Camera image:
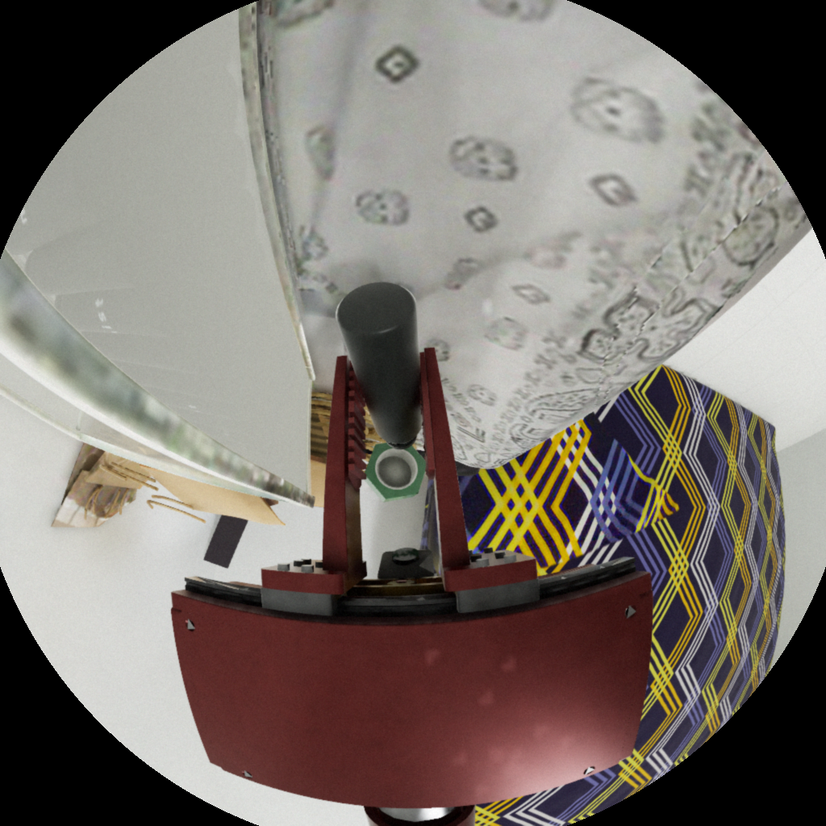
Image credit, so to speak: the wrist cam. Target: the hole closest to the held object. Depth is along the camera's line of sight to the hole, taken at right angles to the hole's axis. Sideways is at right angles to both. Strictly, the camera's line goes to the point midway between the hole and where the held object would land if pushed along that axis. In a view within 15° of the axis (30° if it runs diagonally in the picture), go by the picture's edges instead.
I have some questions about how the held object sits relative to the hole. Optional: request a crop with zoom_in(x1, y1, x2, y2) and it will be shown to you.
zoom_in(350, 340, 540, 530)
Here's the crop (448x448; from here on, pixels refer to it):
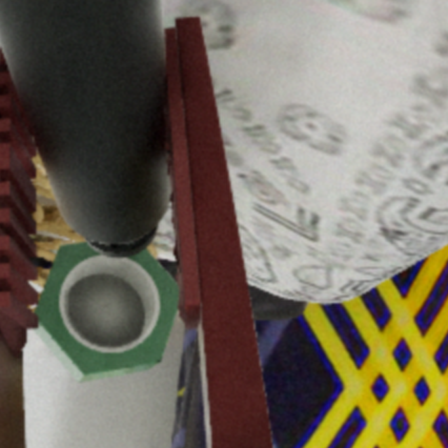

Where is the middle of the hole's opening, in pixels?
(109, 302)

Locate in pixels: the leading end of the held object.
(120, 224)

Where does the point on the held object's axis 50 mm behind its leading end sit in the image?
(91, 91)

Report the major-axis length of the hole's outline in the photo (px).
92 px

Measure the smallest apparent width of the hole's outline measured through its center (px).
88 px

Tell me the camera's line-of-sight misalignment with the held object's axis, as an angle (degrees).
25.5 degrees

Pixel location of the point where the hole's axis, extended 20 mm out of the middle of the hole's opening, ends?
(120, 285)

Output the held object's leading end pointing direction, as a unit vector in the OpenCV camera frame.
[0.06, 0.49, 0.87]

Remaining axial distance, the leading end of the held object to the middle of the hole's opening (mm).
Hard to tell from nearly end-on: probably 25 to 45 mm. A side view would help.

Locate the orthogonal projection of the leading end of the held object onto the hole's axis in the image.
(130, 269)

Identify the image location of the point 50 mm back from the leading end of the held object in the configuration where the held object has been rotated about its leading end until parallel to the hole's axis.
(165, 123)

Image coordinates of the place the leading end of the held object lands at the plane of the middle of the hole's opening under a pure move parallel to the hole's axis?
(102, 265)

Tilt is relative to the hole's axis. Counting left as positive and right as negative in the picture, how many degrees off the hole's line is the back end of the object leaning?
14.8°

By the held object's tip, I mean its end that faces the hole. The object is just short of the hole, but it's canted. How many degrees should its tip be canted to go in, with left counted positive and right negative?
+14.8°

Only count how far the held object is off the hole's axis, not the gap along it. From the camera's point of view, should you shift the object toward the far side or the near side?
The near side

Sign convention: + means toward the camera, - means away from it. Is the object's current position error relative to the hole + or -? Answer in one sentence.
The error is -.

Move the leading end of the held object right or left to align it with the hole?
right

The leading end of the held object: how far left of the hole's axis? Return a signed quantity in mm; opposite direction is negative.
+6
